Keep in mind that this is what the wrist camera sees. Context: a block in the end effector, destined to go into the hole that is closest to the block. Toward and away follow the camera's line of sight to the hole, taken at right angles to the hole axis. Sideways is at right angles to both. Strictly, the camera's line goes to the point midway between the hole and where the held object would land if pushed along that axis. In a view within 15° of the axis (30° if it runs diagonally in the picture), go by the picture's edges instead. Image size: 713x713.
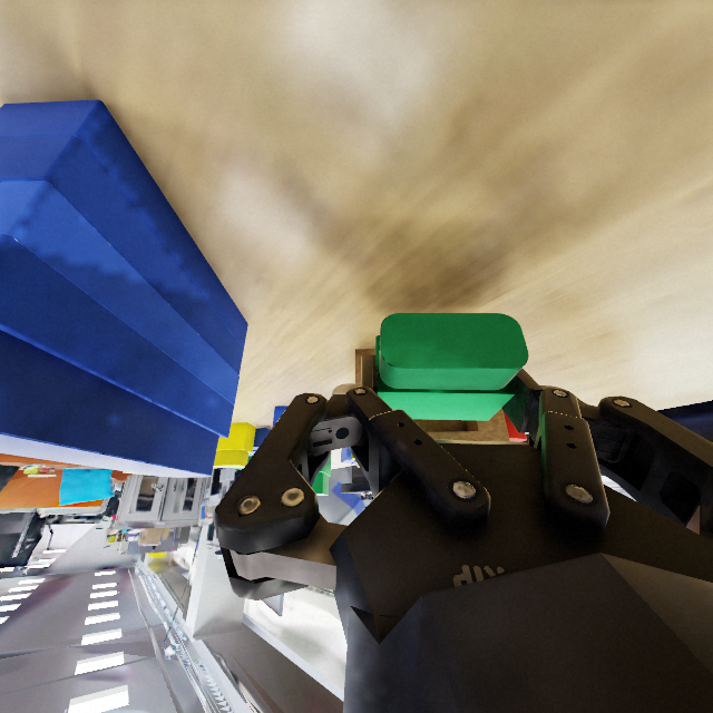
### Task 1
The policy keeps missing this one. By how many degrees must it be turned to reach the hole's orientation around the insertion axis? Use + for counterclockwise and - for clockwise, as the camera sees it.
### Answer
1.8°
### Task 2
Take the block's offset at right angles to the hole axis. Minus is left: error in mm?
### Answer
-3 mm
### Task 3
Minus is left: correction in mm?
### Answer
3 mm
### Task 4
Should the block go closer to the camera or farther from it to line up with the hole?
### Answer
Farther
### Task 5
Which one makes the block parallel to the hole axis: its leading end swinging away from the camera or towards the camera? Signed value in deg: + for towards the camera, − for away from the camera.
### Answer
-3.6
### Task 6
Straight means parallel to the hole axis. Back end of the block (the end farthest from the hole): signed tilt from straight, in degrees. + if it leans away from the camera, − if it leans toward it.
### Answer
3.6°
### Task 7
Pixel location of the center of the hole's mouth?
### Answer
(427, 408)
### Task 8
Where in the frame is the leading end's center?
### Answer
(429, 393)
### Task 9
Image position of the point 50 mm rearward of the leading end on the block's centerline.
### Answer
(447, 349)
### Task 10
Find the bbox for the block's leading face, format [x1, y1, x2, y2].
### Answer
[374, 369, 489, 420]
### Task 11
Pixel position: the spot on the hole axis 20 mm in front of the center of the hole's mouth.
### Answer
(431, 399)
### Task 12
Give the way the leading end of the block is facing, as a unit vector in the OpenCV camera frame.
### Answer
[0.04, 0.50, 0.87]
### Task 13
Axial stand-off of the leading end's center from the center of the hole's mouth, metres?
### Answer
0.039 m
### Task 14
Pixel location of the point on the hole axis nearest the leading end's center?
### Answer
(436, 389)
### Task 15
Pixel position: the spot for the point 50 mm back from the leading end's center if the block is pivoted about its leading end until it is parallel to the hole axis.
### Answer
(446, 355)
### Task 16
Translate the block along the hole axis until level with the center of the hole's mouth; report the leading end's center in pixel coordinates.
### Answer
(420, 412)
